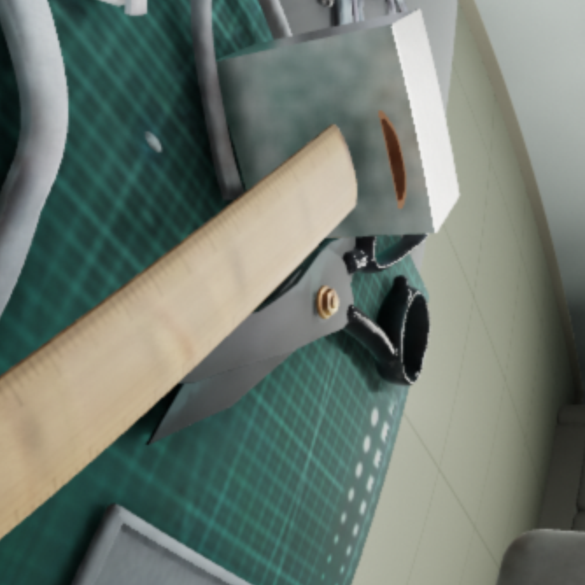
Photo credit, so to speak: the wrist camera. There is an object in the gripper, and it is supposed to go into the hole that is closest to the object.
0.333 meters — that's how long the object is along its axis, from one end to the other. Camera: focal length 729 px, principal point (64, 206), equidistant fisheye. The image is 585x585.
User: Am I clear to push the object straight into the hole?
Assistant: No. Swing the object's tail end 3.4° up in the image, pivoting on its leading end. Shift the object 10.1 mm right and 1.4 mm down in the image. Then push it straight in.

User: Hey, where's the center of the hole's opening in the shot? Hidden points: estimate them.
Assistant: (396, 159)

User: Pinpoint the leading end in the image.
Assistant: (347, 165)

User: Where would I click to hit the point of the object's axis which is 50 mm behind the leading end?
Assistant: (267, 239)

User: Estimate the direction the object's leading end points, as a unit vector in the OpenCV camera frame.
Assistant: [0.68, -0.41, 0.60]

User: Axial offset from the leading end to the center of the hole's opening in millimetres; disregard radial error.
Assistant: 18.5 mm

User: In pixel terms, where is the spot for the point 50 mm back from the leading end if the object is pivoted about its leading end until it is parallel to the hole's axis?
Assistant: (274, 231)

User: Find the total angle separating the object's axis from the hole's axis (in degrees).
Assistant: 3.8°
